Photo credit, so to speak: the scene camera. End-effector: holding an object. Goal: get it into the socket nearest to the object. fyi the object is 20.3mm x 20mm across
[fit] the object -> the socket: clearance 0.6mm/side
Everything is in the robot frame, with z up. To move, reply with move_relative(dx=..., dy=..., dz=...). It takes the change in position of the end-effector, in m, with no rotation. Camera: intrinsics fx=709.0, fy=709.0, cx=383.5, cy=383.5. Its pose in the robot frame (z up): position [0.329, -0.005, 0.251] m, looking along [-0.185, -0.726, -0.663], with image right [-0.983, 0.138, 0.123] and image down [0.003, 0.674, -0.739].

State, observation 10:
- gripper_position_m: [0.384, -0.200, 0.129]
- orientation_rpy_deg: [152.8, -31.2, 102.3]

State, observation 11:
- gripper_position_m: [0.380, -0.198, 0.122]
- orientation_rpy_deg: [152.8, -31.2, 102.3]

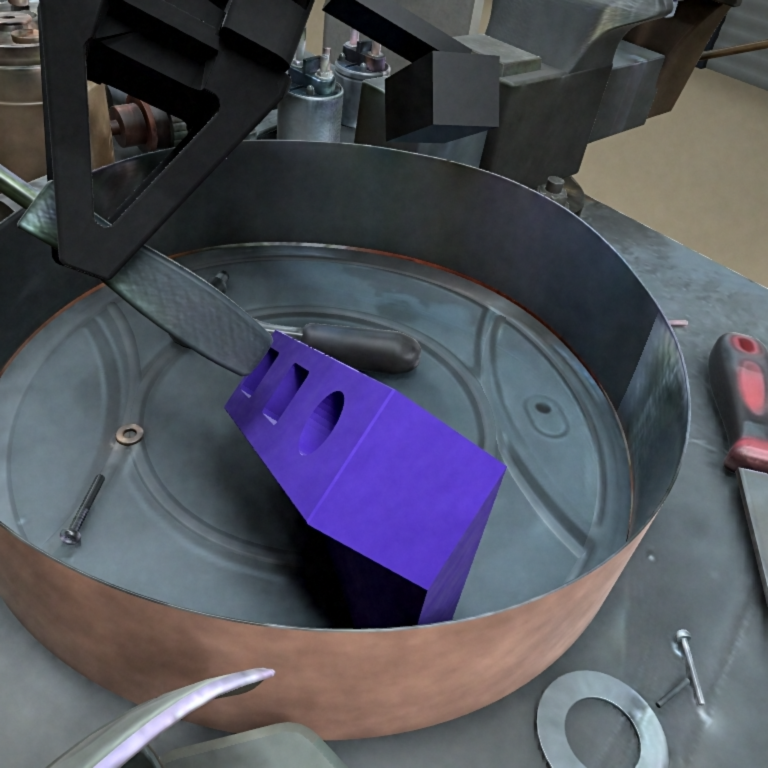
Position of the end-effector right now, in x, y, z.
[0.380, -0.198, 0.122]
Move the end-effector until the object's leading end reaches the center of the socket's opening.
move_relative(dx=-0.008, dy=0.009, dz=-0.009)
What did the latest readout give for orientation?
[152.8, -31.2, 102.3]
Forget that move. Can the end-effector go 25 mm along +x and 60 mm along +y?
move_relative(dx=0.025, dy=0.060, dz=0.000)
